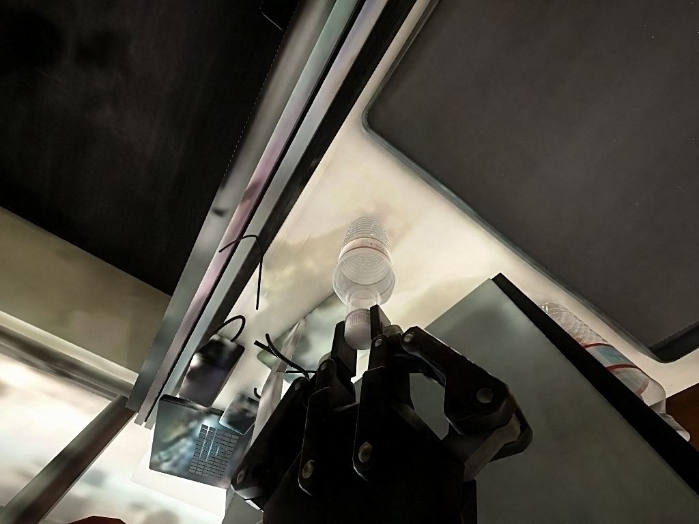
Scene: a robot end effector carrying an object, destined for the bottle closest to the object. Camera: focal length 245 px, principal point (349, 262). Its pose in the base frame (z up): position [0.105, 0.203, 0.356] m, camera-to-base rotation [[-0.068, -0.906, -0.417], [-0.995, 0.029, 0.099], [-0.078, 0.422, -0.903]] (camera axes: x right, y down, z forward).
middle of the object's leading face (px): (362, 322)
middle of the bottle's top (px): (362, 310)
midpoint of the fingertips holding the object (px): (363, 322)
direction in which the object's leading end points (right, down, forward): [0.05, -0.43, 0.90]
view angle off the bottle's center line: 36°
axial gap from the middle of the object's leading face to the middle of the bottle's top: 10.4 mm
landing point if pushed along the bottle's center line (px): (362, 314)
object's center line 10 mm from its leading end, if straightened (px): (361, 331)
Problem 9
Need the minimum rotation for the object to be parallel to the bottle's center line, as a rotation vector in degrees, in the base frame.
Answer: [-1, 0, 0]
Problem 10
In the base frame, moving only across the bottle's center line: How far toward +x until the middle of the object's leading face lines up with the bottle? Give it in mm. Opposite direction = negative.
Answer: 3.7
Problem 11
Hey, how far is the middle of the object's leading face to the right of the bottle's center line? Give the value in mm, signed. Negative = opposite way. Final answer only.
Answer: 0.3
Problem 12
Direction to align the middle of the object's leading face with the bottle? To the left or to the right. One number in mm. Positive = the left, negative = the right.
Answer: 0.3
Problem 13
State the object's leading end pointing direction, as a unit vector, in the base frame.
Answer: [0.01, 0.02, -1.00]
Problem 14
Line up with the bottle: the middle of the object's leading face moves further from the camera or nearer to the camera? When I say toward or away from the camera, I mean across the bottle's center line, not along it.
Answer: nearer
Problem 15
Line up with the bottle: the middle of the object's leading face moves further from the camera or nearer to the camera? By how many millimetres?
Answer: 3.7 mm nearer
